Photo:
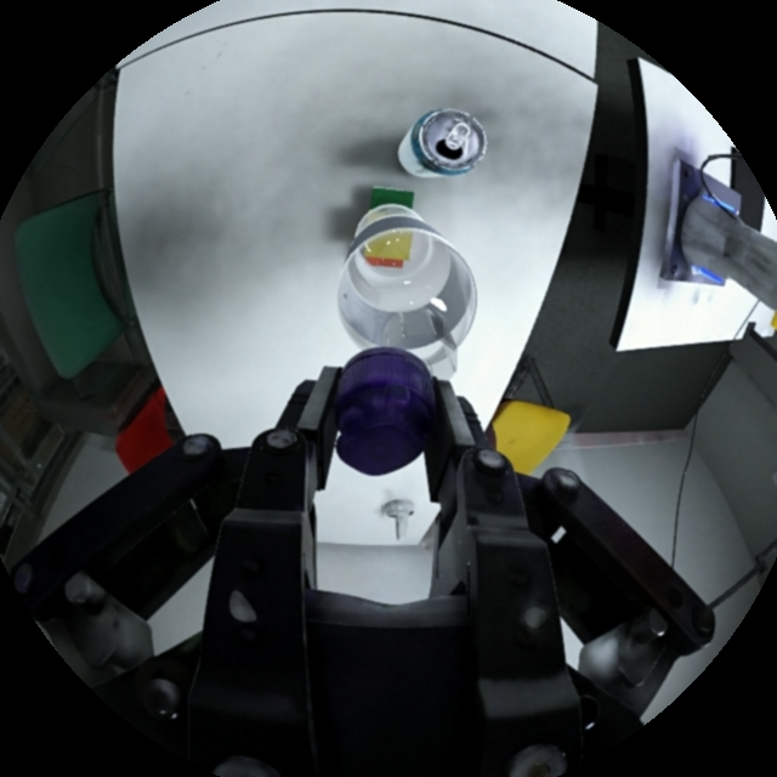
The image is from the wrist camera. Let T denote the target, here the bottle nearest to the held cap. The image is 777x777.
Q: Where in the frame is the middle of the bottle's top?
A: [422, 365]
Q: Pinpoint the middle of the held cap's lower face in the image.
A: [385, 386]
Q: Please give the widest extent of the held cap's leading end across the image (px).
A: 93 px
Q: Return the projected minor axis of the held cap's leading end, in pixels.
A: 73 px
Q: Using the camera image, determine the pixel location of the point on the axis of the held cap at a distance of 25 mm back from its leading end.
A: [382, 443]
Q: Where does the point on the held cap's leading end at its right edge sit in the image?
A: [433, 382]
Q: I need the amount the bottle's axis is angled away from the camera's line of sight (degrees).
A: 37 degrees
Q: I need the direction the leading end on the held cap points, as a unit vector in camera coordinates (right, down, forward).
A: [0.03, -0.64, 0.77]
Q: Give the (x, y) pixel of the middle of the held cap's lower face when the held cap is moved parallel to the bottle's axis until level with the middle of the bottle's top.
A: [385, 376]
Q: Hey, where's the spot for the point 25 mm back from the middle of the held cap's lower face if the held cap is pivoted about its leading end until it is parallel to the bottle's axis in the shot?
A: [388, 444]
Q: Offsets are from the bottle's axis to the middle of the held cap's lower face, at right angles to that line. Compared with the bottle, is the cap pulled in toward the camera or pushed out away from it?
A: Pushed out
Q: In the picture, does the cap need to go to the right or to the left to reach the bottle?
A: It needs to go to the right.
